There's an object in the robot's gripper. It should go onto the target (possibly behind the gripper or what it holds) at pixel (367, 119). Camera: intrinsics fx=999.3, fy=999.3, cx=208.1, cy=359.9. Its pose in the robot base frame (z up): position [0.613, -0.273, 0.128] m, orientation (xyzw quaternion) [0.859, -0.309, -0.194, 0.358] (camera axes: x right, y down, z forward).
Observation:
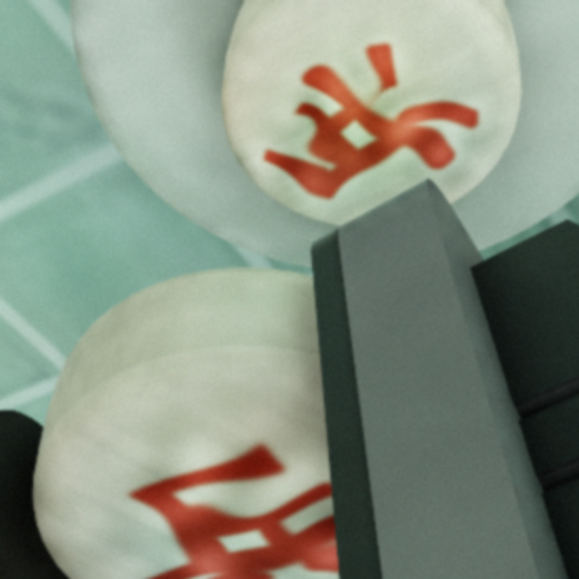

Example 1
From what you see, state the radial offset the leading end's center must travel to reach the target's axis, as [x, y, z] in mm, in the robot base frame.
[7.2, -3.2, 0.0]
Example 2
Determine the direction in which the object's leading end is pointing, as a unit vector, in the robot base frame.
[-0.15, -0.07, -0.99]
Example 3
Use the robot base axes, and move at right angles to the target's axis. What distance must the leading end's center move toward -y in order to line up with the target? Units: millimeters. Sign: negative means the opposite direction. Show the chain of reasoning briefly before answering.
Move to the right ≈ 7.5 mm, along [0.76, -0.65, 0.00]
Move further from the camera ≈ -2.3 mm, along [-0.65, -0.76, 0.00]
y: 7.5 × -0.65 + -2.3 × -0.76 = -3.1 mm
Final answer: 3.1
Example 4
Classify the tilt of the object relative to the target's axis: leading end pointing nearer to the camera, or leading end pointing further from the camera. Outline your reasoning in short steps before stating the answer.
Leading end at (246, 416)
10 mm back along its center line: (244, 533)
If it were straight, that would be at (231, 548)
The difference has a component of 14.1 px nearer to the camera
At about 9.3 px/mm, that's 14.1 / 9.3 = 1.5 mm
Its back end leans asin(1.5 / 10) = 9° that way, so its leading end points further from the camera
Final answer: further
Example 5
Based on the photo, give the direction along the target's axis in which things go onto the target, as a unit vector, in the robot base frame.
[0.00, 0.00, -1.00]
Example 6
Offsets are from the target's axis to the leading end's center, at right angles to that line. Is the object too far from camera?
Yes
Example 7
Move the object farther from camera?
No
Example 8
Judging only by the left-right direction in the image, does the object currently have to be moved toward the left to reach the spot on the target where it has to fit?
No
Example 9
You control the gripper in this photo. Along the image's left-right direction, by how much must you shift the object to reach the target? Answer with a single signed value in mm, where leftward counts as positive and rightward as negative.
-7.5 mm
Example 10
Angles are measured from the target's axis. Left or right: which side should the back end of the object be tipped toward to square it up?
Left
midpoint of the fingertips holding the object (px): (239, 500)
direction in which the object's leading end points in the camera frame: [0.04, -0.63, 0.78]
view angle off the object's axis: 42°
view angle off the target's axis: 34°
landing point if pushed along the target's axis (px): (277, 138)
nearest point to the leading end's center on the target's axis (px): (364, 402)
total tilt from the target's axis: 10°
